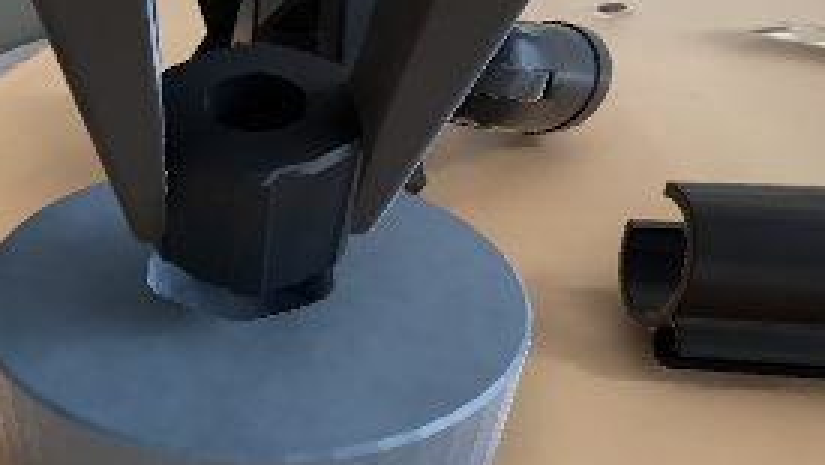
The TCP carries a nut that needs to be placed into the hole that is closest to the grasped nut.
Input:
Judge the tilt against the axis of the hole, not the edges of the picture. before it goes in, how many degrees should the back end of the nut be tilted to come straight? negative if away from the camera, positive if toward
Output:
-16°
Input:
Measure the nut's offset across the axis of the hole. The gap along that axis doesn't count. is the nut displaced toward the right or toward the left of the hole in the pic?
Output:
toward the right
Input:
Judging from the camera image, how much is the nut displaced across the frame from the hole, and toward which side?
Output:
0.7 mm toward the right
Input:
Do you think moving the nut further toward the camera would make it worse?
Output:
Yes
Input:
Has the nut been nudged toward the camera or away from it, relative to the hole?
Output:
Toward it
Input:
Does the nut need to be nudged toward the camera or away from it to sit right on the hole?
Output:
Away from it
